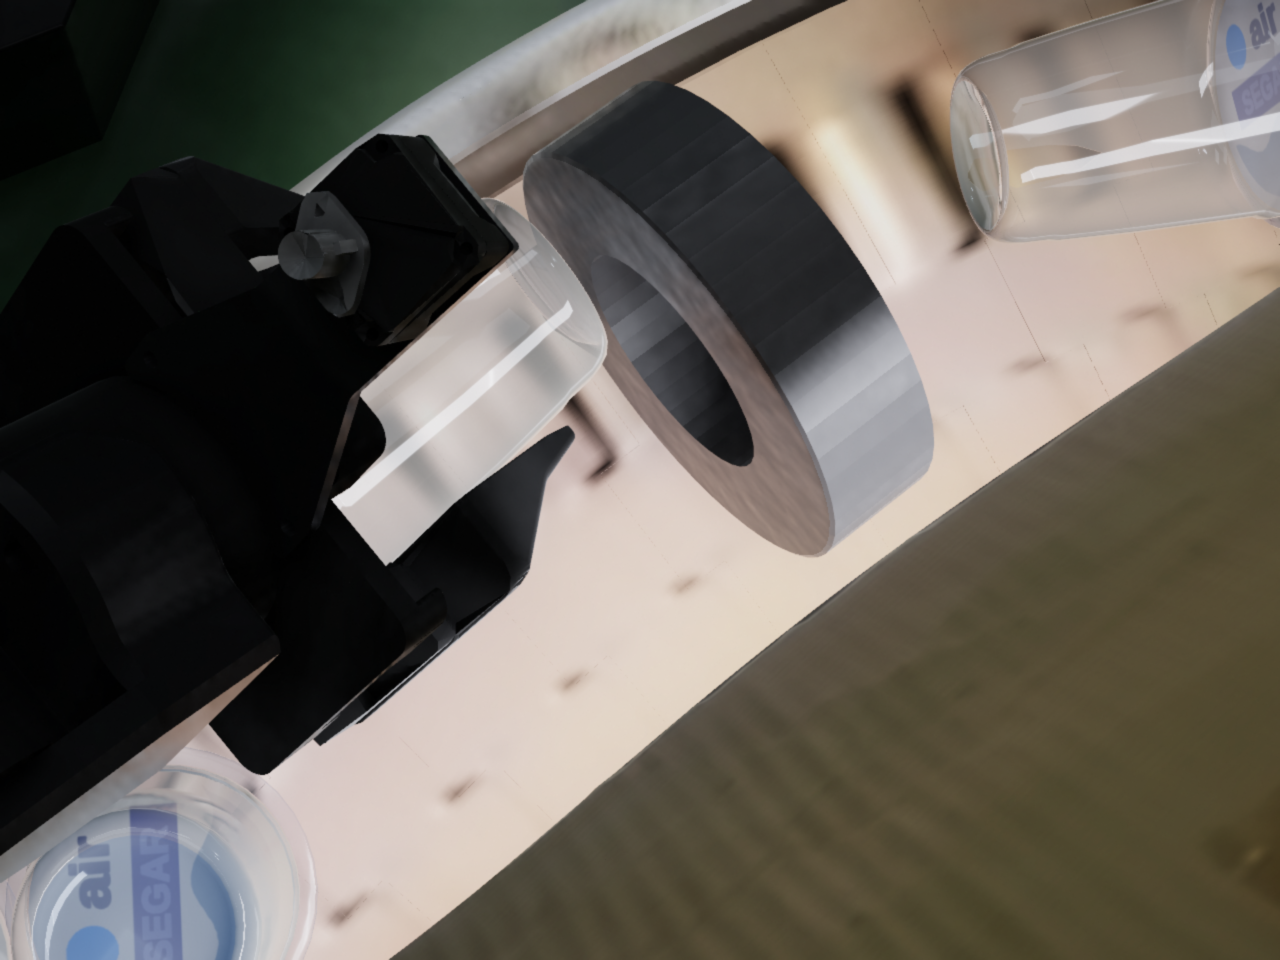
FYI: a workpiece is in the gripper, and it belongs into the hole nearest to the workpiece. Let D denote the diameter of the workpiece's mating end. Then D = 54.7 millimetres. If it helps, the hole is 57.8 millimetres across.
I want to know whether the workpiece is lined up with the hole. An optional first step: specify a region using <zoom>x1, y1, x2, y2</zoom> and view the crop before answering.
<zoom>290, 0, 880, 590</zoom>
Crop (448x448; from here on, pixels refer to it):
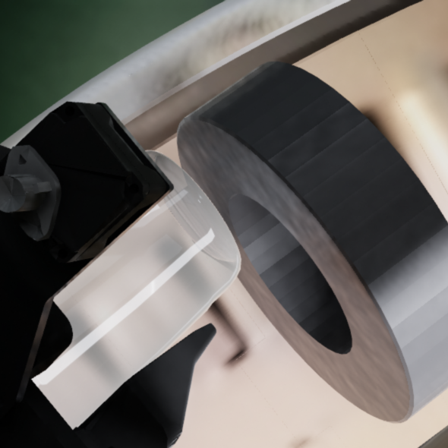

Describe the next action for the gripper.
Move the workpiece 32.6 mm down in the image and 21.0 mm toward the camera. Then push it straight in.

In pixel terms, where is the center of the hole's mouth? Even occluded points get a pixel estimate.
[289, 275]

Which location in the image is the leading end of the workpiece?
[196, 208]

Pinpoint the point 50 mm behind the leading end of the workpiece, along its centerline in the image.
[68, 307]

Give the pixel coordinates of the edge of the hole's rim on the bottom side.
[346, 354]

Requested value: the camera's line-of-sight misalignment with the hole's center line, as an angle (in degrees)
74°

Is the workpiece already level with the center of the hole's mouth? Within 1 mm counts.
No

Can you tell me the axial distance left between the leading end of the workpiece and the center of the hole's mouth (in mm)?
5.8 mm

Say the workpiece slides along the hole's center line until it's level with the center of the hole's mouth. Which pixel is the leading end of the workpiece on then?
[211, 198]

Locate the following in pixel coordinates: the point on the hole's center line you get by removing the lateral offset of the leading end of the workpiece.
[273, 286]
